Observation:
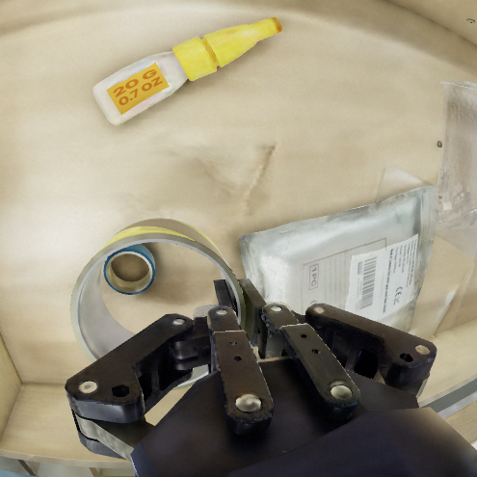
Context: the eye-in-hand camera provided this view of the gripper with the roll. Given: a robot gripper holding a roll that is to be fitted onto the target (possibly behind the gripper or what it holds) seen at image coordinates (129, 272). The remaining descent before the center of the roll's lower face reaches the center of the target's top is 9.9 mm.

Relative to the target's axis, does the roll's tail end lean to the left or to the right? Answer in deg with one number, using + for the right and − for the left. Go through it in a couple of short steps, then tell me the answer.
Leading end at (160,285)
30 mm back along its center line: (158,304)
If it were straight, that would be at (161,312)
The difference has a component of 3.4 px to the left
At about 1.82 px/mm, that's 3.4 / 1.82 = 1.9 mm
Its tail end leans asin(1.9 / 30) = 4° that way, so its leading end points to the right
Answer: -4

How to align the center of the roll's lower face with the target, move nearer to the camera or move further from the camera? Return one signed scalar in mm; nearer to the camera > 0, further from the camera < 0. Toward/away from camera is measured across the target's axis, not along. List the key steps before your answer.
Leading end at (160,285), target at (129,272)
Gap along the axis ≈ 9.9 mm
Pushed straight on, it lands at (160,278)
Its miss has a component of 3.2 px further from the camera
Scale that way ≈ 1.33 px/mm
Offset = 3.2 / 1.33 = 2.4 mm
Answer: +2.4

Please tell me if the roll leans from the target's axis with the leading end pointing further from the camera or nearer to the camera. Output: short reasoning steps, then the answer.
If it were straight, the roll would be seen about 30° from end-on
It's seen about 20° from end-on
Its tail end leans 30 - 20 = 10° nearer to the camera, so its leading end points further from the camera
Answer: Further

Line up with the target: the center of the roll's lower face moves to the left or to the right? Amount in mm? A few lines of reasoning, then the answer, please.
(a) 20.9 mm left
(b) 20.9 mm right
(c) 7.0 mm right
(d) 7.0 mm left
Leading end at (160,285), target at (129,272)
Gap along the axis ≈ 9.9 mm
Pushed straight on, it lands at (160,278)
Its miss has a component of 31.6 px to the right
Scale that way ≈ 1.51 px/mm
Offset = 31.6 / 1.51 = 20.9 mm
Answer: a
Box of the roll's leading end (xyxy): [94, 218, 227, 344]
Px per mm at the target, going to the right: 1.5
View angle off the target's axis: 28°
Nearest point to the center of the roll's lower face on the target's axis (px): (127,280)
